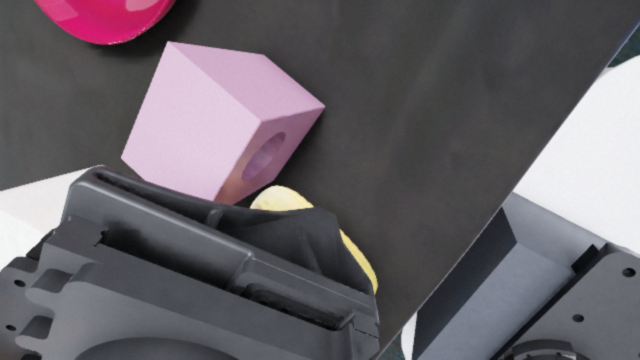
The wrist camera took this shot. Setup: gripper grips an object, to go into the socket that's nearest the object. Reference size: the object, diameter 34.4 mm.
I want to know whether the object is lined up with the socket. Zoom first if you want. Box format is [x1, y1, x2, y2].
[140, 90, 340, 290]
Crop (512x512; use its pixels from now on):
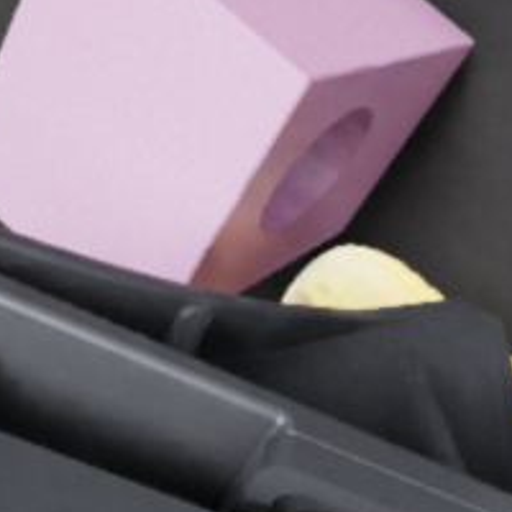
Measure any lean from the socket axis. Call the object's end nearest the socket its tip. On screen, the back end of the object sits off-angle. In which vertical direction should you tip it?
Down
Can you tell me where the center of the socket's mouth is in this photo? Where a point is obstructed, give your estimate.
(318, 170)
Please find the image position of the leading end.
(299, 276)
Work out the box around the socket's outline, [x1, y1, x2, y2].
[259, 106, 372, 232]
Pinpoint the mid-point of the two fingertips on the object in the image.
(438, 358)
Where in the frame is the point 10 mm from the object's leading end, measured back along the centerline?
(333, 305)
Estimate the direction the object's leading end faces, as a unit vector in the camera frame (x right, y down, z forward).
[-0.77, -0.63, 0.09]
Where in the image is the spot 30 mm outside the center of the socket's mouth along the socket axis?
(416, 255)
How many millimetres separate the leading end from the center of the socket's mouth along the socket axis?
13 mm
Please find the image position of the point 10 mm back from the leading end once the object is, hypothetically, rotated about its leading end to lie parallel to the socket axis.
(332, 306)
